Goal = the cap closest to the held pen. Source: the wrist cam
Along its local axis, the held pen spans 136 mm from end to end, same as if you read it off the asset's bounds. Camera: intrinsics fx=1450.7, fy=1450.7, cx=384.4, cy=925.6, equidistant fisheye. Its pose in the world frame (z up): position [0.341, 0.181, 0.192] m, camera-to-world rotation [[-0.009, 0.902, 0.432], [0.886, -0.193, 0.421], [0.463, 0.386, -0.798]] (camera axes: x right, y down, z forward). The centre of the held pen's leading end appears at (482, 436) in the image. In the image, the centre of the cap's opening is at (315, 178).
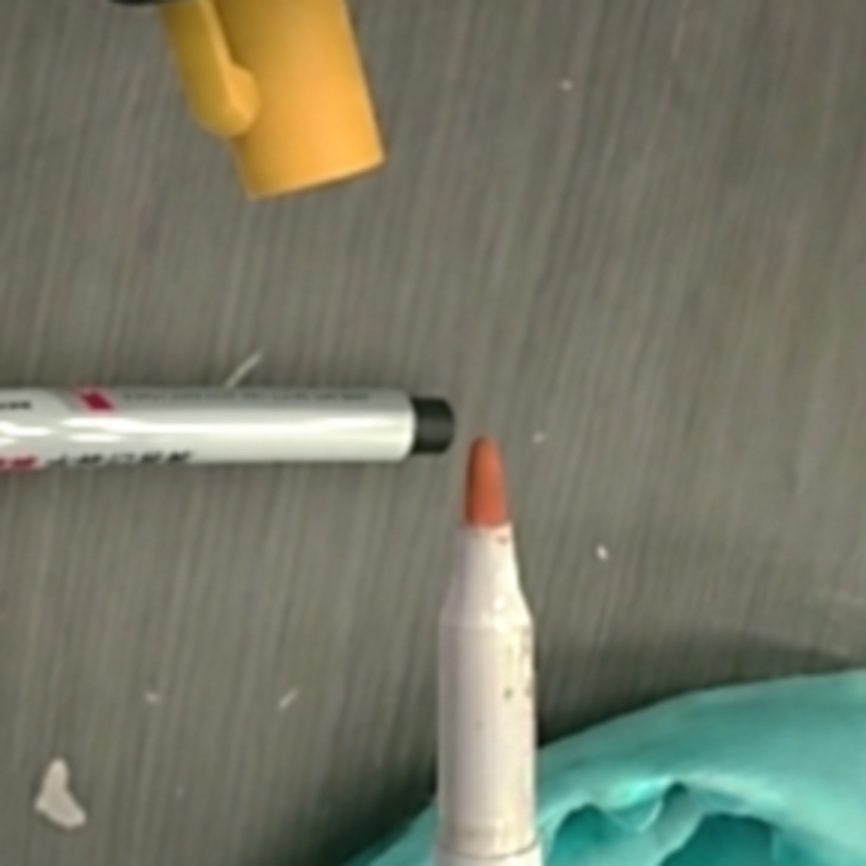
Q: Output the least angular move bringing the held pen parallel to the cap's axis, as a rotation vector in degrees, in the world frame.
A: [0, 1, 15]

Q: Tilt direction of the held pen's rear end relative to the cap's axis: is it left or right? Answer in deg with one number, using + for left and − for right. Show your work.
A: Leading end at (482, 436)
30 mm back along its center line: (486, 771)
If it were straight, that would be at (553, 745)
The difference has a component of 71.1 px left
At about 11.02 px/mm, that's 71.1 / 11.02 = 6.5 mm
Its rear end leans asin(6.5 / 30) = 13° that way, so its leading end points right
Final answer: +13

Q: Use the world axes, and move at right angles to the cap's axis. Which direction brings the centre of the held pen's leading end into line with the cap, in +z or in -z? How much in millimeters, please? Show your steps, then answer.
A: Move right ≈ -7.7 mm, along [-0.26, 0.85, 0.45]
Move away from the camera ≈ -3.2 mm, along [-0.15, 0.43, -0.89]
z: -7.7 × 0.45 + -3.2 × -0.89 = -0.6 mm
Final answer: 0.6 mm -z

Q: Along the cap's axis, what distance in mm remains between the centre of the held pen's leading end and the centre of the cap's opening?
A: 24.6 mm

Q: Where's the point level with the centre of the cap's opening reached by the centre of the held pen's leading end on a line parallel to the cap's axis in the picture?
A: (411, 152)
